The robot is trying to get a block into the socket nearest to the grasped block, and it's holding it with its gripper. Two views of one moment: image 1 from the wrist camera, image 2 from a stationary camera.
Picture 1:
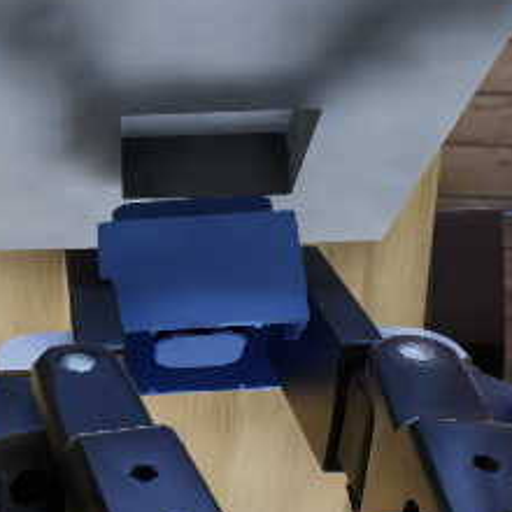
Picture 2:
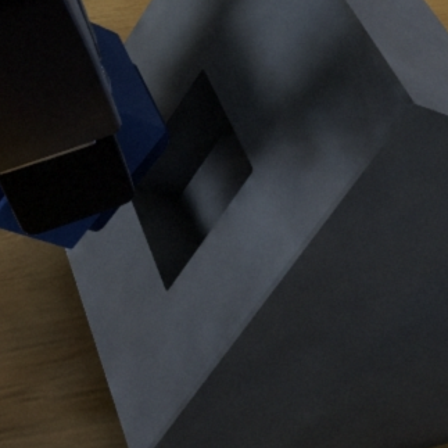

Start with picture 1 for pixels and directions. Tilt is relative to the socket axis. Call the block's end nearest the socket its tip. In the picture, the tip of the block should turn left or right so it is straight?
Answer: right
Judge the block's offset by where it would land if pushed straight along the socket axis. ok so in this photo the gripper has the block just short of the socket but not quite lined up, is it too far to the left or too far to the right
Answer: too far to the left
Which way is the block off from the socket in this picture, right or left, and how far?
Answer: Left, 5 mm
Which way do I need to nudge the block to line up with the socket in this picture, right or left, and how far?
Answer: Right, 5 mm
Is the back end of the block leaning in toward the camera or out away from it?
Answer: toward
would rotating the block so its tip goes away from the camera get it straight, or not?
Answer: no
